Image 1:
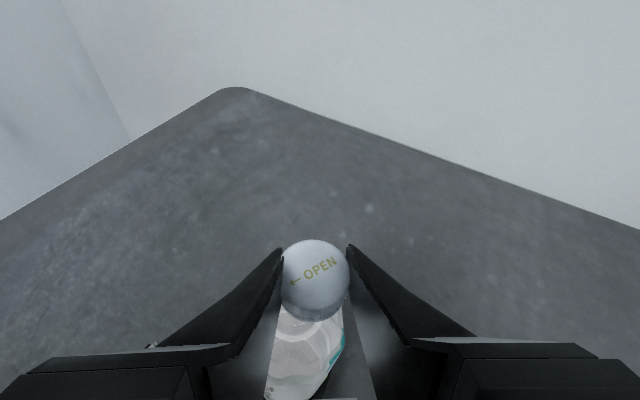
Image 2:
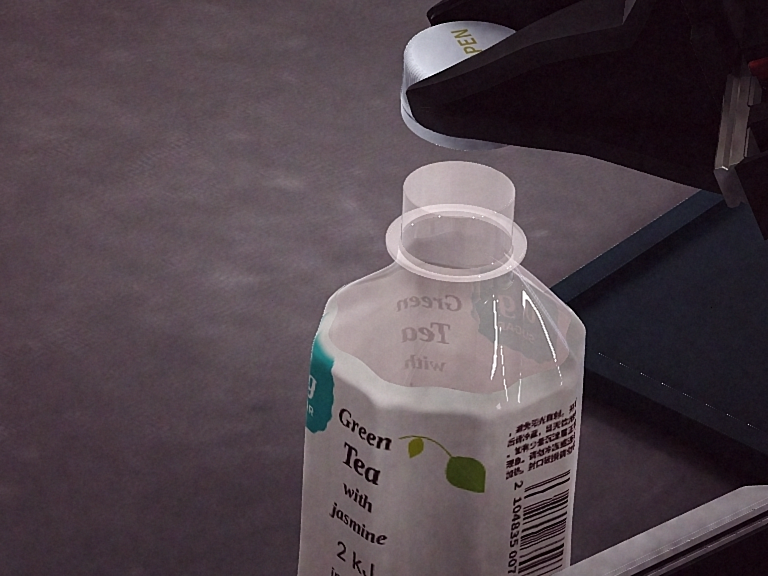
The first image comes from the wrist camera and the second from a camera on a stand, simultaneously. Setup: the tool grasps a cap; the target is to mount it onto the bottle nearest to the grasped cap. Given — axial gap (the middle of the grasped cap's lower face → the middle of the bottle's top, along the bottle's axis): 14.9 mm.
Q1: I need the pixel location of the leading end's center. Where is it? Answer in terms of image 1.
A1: (312, 286)

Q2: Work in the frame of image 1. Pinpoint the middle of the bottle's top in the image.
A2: (295, 298)

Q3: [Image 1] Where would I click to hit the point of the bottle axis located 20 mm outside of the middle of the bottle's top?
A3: (296, 280)

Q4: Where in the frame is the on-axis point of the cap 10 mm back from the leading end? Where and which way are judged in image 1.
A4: (312, 276)

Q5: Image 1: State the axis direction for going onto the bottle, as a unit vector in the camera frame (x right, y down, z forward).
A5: [-0.09, 0.64, 0.76]

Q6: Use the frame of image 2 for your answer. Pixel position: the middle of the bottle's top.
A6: (459, 188)

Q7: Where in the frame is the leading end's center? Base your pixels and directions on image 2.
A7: (469, 113)

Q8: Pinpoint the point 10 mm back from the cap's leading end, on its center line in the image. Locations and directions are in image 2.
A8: (472, 74)

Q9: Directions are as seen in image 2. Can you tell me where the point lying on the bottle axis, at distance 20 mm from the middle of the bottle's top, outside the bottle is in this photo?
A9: (464, 108)

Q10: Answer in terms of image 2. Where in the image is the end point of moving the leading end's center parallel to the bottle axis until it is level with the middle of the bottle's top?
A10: (466, 172)

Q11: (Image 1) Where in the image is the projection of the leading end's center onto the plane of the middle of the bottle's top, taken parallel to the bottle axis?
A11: (310, 299)

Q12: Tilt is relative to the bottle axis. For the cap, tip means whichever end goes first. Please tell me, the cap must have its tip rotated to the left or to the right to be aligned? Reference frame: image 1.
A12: To the left.

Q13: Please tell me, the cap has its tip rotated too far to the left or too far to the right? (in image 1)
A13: Too far to the right.

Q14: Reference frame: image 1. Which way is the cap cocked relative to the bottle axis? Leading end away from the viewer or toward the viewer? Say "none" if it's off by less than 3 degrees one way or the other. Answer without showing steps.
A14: none

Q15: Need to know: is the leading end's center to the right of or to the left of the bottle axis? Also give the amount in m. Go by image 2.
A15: 0.0012 m right

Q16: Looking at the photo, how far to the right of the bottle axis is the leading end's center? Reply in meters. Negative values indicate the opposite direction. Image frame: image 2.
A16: 0.0012
